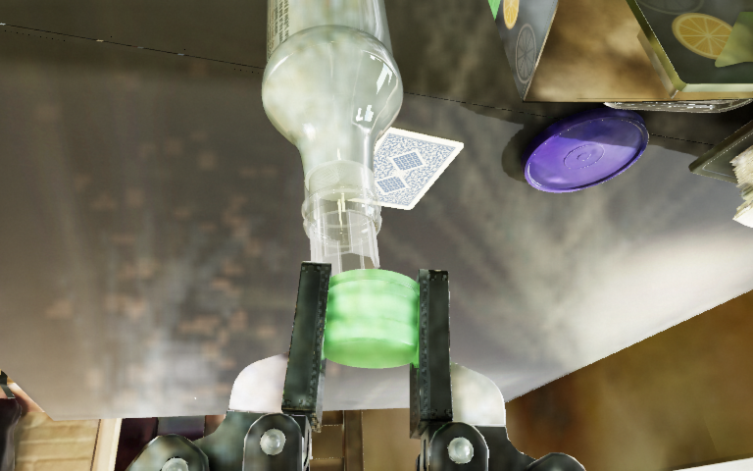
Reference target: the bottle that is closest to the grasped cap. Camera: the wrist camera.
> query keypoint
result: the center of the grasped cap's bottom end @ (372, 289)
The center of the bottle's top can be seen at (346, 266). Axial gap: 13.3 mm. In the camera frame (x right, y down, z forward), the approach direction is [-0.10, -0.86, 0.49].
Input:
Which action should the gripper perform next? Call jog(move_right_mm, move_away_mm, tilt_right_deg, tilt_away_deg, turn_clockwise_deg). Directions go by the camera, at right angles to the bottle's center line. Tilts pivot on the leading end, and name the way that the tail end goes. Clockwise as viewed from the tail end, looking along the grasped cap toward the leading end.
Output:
jog(-6.7, 12.3, 8, 0, 0)
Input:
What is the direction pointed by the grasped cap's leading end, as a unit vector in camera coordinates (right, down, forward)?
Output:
[0.04, -0.87, 0.50]
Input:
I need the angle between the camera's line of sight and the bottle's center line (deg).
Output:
64°
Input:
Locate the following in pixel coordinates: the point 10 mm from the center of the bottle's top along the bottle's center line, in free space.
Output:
(348, 298)
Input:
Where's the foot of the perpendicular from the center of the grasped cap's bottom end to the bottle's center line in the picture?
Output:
(349, 309)
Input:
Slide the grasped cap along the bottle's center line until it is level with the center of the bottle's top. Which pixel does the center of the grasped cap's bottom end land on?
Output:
(367, 244)
